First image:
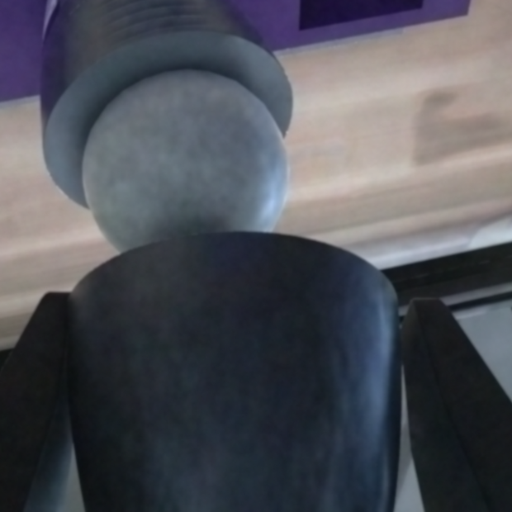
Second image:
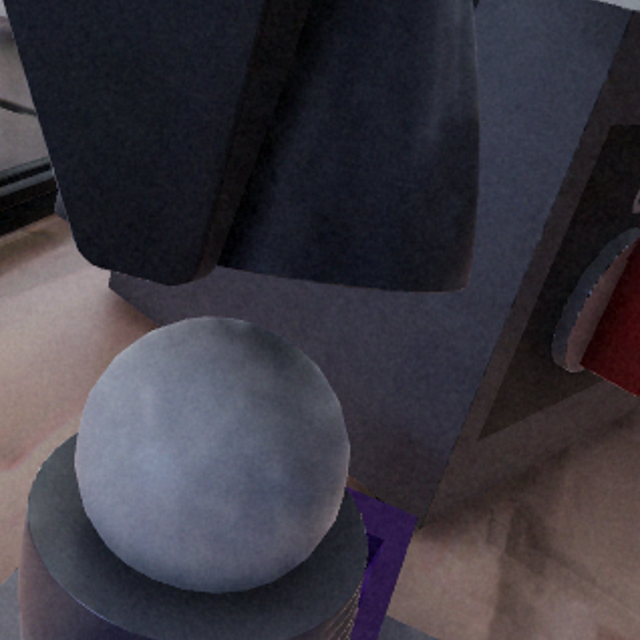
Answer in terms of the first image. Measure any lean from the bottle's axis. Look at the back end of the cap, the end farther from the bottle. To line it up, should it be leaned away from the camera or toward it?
Toward it
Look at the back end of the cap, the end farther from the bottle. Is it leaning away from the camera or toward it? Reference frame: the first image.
Away
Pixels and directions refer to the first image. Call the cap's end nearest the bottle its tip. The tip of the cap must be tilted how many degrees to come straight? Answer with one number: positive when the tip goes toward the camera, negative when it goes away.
-6°
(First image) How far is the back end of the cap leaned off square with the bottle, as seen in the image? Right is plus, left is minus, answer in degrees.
-14°
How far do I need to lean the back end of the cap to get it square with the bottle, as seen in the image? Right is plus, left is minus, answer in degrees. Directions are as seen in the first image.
14°
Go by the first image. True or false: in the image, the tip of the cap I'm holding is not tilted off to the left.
True
